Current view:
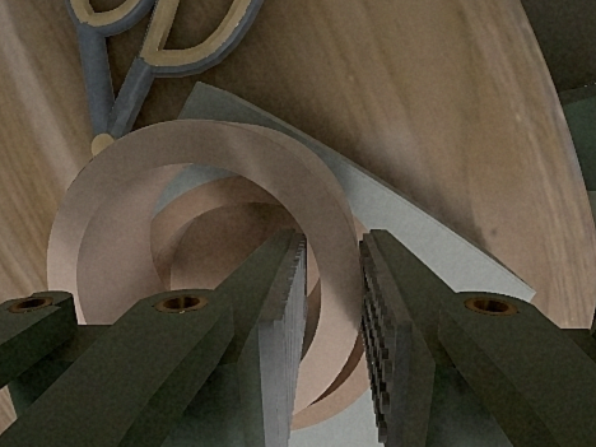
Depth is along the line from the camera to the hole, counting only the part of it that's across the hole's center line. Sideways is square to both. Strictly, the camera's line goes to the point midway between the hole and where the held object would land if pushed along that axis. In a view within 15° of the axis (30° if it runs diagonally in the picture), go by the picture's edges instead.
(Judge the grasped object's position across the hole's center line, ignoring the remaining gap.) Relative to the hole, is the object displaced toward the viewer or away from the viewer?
Toward the viewer

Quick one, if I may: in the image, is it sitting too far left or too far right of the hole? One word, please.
left

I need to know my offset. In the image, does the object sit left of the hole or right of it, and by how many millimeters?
Left of it, 18 mm
